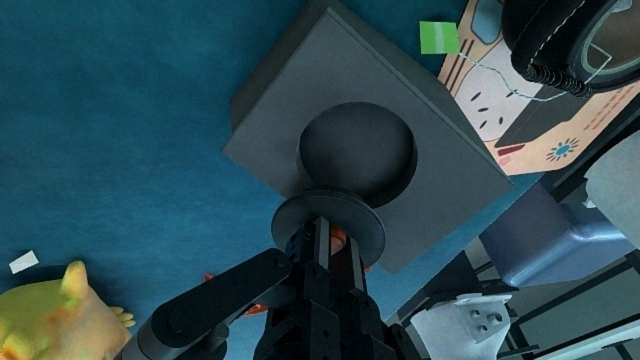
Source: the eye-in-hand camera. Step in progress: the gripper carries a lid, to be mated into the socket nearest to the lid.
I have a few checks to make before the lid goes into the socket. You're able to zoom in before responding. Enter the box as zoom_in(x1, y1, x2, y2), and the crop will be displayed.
zoom_in(200, 30, 490, 320)
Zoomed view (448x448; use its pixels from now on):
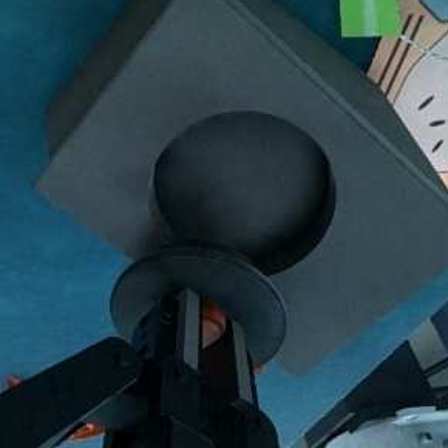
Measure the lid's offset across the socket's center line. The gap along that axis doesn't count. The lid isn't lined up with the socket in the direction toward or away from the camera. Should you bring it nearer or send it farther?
Nearer
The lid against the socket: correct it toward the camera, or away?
toward the camera
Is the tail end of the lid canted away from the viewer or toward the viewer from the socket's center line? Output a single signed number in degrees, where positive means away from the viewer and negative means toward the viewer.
+8
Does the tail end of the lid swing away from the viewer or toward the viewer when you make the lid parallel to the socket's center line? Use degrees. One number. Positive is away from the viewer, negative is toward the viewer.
-8
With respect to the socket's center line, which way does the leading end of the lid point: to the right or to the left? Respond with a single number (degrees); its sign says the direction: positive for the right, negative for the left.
+5
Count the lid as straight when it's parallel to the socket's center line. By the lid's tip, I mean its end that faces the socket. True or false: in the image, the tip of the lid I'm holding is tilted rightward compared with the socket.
True
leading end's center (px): (202, 291)
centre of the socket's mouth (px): (240, 202)
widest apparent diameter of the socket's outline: 188 px
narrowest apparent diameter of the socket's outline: 168 px
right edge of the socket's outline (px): (335, 205)
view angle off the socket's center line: 26°
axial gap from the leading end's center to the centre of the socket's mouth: 9.5 mm
